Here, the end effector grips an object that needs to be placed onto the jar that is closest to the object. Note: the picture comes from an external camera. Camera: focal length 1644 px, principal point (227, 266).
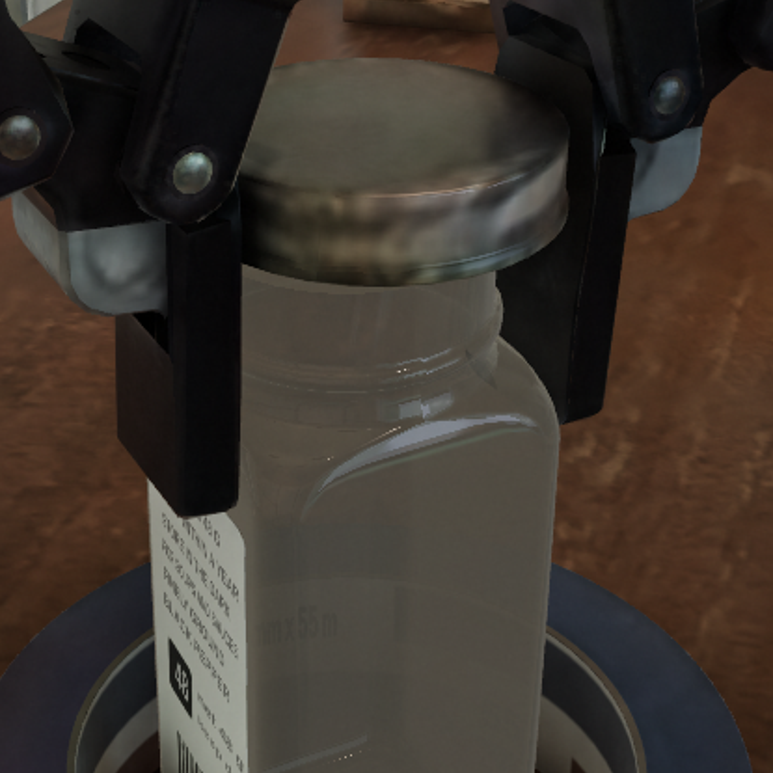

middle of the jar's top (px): (346, 222)
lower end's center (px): (372, 202)
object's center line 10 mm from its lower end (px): (374, 123)
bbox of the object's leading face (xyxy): [180, 132, 567, 289]
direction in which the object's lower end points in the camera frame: [0.01, 0.90, 0.44]
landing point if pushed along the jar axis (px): (371, 241)

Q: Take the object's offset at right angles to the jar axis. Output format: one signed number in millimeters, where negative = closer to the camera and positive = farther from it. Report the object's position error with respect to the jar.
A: -5.2
